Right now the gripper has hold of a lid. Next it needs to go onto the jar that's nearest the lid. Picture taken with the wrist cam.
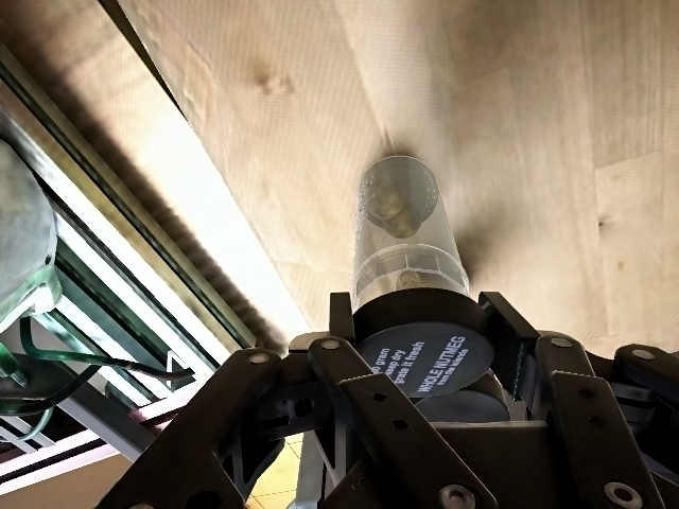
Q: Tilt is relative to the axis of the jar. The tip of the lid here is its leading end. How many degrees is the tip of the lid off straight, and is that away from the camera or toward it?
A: 12°, toward the camera
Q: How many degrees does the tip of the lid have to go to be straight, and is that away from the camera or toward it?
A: 12°, away from the camera
